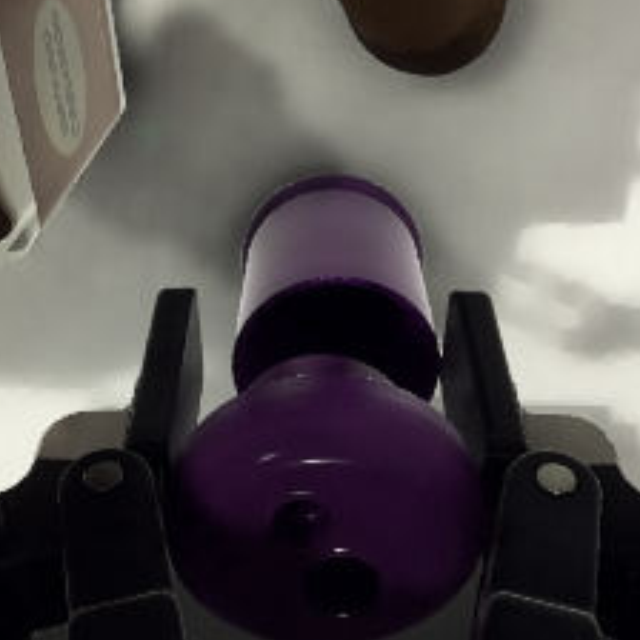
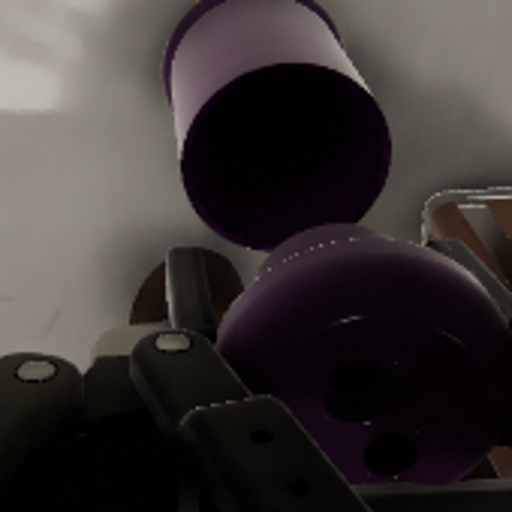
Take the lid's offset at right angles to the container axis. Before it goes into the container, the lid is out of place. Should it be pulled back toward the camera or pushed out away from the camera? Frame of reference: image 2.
Pulled back
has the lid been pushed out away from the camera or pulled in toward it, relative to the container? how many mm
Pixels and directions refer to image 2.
pushed out away from the camera, 10.0 mm
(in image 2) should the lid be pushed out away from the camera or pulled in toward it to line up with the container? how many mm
pulled in toward the camera, 10.0 mm
